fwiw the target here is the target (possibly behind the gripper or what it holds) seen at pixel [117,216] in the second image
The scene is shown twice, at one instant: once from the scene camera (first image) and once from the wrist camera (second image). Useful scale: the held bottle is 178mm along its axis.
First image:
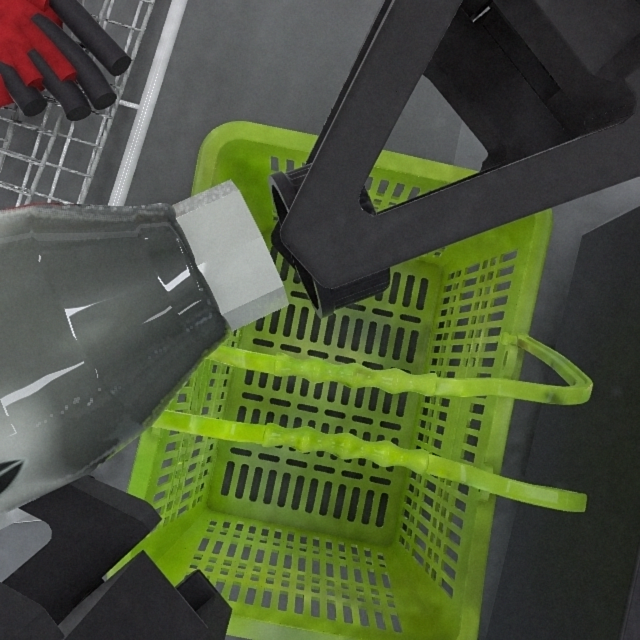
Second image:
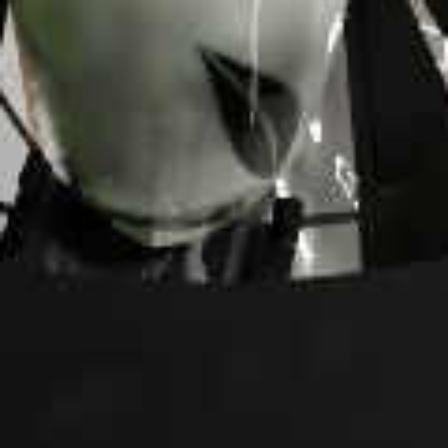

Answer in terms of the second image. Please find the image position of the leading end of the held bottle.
(163, 202)
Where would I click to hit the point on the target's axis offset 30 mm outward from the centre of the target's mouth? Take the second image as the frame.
(116, 154)
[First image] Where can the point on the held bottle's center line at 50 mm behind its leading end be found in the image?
(21, 350)
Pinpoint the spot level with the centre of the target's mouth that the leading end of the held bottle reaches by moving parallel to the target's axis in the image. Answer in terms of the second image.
(162, 215)
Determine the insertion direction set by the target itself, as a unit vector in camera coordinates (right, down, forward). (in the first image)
[0.93, -0.35, 0.08]
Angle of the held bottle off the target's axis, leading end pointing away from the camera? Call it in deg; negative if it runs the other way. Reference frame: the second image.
+4
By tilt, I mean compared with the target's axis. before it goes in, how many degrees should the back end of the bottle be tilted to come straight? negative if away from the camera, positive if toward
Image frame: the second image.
-4°
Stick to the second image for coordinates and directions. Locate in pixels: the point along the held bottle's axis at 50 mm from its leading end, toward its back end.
(170, 91)
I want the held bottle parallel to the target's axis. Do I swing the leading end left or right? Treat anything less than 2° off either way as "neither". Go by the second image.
neither
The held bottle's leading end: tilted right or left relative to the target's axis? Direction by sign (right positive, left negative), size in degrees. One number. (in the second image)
0
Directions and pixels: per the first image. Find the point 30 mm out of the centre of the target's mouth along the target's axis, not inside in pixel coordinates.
(161, 297)
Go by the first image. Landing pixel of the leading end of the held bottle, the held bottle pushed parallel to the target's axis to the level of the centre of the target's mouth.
(293, 230)
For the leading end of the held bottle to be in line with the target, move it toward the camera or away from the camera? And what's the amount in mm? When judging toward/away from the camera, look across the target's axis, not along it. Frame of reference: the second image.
Toward, 1.0 mm
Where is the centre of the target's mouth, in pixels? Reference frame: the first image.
(295, 247)
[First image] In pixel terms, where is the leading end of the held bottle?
(260, 242)
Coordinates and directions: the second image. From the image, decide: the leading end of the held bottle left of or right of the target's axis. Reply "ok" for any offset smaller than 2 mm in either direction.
Right
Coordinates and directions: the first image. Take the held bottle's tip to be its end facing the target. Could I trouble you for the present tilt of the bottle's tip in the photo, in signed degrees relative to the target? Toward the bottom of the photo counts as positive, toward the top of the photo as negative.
-4°
